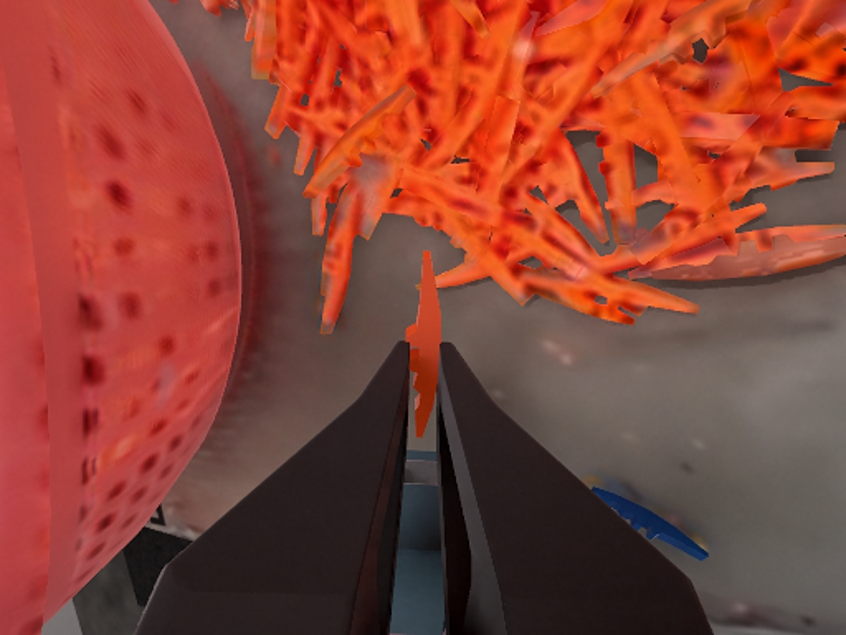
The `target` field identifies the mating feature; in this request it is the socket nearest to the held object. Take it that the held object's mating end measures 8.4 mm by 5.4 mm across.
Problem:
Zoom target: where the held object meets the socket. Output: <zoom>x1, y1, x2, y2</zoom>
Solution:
<zoom>270, 300, 520, 550</zoom>
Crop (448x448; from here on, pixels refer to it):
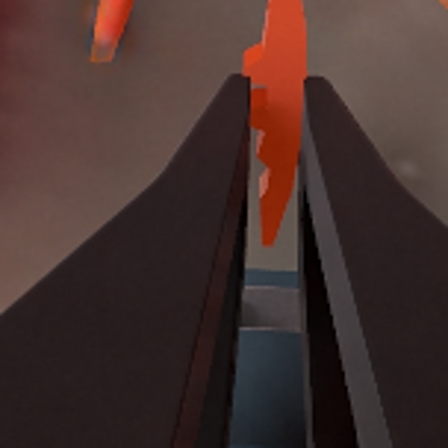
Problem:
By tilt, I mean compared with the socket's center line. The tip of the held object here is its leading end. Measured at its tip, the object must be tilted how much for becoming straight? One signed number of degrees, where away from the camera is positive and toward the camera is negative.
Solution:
+9.1°
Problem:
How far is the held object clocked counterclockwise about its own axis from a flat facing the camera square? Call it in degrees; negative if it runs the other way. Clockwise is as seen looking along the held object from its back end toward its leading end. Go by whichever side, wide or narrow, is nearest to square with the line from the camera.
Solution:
2.3
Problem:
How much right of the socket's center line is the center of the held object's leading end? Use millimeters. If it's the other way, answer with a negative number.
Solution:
-0.3
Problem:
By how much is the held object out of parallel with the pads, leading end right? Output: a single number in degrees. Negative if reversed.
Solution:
-1.4
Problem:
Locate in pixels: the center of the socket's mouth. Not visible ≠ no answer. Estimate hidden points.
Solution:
[265, 307]
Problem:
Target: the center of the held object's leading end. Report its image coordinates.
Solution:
[267, 234]
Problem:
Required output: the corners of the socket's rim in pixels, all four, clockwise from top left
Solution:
[233, 286], [299, 290], [299, 330], [230, 326]
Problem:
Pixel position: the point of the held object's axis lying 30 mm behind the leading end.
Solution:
[279, 50]
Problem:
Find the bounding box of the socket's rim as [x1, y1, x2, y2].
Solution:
[230, 286, 299, 330]
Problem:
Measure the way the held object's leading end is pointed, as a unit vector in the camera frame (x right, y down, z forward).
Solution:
[-0.06, 0.91, 0.40]
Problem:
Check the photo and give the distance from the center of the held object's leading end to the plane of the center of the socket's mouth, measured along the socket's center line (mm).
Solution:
18.6 mm
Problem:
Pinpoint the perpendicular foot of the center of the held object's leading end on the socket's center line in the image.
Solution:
[270, 225]
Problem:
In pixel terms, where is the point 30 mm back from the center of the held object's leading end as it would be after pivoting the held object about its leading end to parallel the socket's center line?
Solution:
[276, 68]
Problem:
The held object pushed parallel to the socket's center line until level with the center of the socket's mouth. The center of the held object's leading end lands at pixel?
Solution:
[263, 317]
